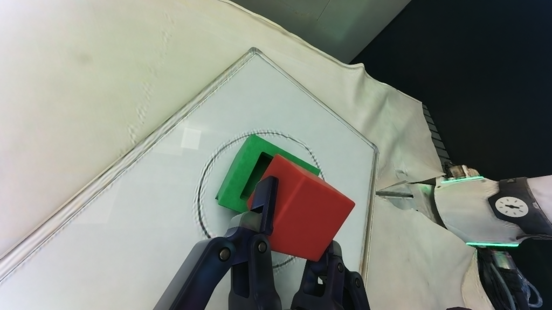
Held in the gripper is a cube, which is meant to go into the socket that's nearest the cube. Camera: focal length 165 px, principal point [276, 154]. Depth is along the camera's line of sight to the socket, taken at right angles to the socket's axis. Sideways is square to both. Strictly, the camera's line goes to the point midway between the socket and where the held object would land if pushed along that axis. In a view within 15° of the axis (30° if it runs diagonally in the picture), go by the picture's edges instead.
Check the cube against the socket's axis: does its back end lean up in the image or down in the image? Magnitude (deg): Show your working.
Leading end at [283, 188]
50 mm back along its center line: [312, 224]
If it were straight, that would be at [312, 204]
The difference has a component of 18.6 px down in the image
At about 1.63 px/mm, that's 18.6 / 1.63 = 11.4 mm
Its back end leans asin(11.4 / 50) = 13° that way, so its leading end points up in the image
Answer: Down, 13°
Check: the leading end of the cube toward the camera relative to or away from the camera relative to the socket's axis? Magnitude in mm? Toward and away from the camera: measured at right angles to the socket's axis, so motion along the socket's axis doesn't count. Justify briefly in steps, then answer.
Leading end at [283, 188], socket at [272, 184]
Gap along the axis ≈ 25.4 mm
Pushed straight in, it lands at [274, 183]
Its miss has a component of 1.4 px away from the camera
Scale that way ≈ 0.89 px/mm
Offset = 1.4 / 0.89 = 1.6 mm
Answer: Away, 1.6 mm
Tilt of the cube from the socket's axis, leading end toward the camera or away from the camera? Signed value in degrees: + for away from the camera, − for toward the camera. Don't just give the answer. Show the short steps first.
Leading end at [283, 188]
50 mm back along its center line: [312, 224]
If it were straight, that would be at [312, 204]
The difference has a component of 10.2 px away from the camera
At about 1.37 px/mm, that's 10.2 / 1.37 = 7.4 mm
Its back end leans asin(7.4 / 50) = 9° that way, so its leading end points toward the camera
Answer: -9
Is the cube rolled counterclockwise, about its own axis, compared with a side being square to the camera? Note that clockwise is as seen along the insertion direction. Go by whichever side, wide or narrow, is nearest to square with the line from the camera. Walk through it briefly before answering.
Across its leading end, its midline runs from [269, 211] to [297, 165]
Square to the camera, that would run from [261, 206] to [304, 171]
So it's rolled about 23° counterclockwise
Answer: Yes
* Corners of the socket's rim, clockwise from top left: [262, 150], [302, 171], [283, 216], [239, 198]
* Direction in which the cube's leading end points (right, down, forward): [-0.32, -0.27, 0.91]
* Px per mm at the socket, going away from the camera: 0.9
